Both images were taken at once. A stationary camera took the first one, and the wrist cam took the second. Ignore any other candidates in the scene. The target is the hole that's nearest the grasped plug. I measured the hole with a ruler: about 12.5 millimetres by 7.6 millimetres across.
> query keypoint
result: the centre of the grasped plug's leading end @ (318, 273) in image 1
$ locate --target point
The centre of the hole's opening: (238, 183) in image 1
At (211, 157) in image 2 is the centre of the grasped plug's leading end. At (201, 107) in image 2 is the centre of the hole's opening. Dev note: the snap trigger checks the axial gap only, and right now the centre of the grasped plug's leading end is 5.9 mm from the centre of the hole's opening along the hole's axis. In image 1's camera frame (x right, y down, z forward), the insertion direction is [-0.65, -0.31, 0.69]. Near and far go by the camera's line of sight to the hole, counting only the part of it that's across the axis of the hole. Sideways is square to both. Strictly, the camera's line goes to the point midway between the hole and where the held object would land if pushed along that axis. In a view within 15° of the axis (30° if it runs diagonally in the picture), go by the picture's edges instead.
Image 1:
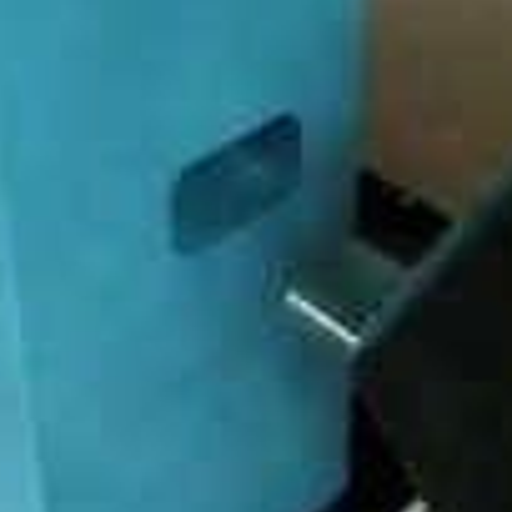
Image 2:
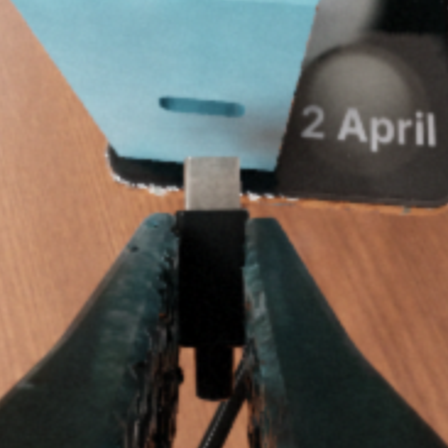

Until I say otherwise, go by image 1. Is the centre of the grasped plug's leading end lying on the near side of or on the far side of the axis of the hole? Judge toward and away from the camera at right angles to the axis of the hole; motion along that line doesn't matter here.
far side
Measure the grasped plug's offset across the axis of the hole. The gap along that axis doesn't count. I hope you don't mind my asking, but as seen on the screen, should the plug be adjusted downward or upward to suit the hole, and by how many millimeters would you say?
Upward, 2.2 mm
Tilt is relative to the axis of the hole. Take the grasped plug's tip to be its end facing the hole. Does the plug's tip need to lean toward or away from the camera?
It needs to lean away from the camera.
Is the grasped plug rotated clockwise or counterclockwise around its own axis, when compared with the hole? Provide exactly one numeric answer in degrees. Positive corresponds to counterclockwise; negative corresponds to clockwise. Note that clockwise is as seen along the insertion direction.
1
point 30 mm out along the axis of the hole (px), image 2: (176, 336)
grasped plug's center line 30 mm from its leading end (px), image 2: (214, 384)
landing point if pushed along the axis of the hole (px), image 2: (215, 118)
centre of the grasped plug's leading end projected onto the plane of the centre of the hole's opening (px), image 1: (258, 233)
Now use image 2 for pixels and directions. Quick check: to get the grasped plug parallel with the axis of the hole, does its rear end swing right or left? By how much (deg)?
left, 7°
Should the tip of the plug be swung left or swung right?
It should be swung right.
